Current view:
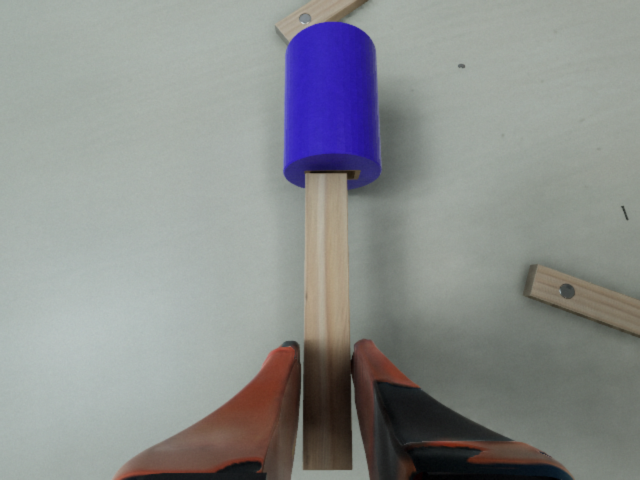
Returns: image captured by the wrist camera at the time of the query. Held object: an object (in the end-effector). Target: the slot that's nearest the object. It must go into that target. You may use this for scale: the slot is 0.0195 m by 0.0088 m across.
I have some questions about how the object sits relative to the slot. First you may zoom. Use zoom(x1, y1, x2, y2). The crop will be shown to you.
zoom(230, 150, 420, 340)
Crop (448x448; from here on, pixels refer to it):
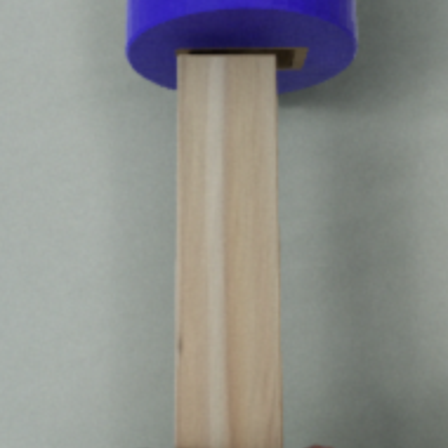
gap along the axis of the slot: 0.003 m
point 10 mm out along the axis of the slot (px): (241, 111)
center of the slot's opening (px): (241, 59)
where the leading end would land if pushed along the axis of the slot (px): (226, 45)
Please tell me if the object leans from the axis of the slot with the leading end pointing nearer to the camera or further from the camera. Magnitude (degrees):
1° further
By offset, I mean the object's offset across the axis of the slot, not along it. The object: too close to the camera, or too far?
Too close
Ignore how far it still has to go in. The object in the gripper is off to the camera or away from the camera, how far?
To the camera, 6 mm.
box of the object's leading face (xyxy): [177, 52, 276, 67]
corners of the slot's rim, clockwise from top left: (187, 50), (296, 49), (291, 67), (189, 69)
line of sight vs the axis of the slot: 68°
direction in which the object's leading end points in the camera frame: [0.00, -0.98, 0.19]
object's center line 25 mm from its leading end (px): (227, 199)
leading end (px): (226, 60)
